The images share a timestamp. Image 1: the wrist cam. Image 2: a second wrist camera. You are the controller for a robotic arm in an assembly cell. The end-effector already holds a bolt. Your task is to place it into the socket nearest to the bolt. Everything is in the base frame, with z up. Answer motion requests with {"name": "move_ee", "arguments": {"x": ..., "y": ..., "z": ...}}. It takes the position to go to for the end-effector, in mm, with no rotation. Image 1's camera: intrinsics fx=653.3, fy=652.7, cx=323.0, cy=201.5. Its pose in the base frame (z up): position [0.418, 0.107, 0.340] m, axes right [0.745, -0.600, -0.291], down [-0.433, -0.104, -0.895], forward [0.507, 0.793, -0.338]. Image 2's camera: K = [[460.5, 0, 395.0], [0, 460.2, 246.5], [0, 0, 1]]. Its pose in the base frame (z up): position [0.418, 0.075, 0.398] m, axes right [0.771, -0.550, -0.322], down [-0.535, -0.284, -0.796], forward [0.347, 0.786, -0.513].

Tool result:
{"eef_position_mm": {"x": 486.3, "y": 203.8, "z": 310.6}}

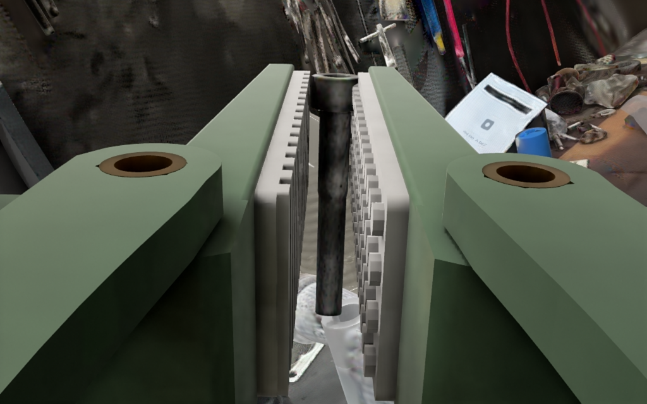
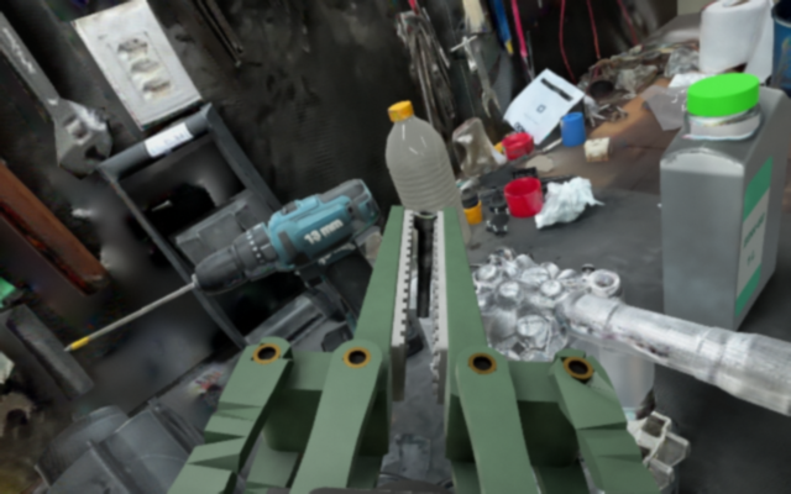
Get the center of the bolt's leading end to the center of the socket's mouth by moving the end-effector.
{"name": "move_ee", "arguments": {"x": 490.7, "y": 203.8, "z": 308.3}}
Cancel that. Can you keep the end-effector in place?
{"name": "move_ee", "arguments": {"x": 486.3, "y": 203.8, "z": 310.6}}
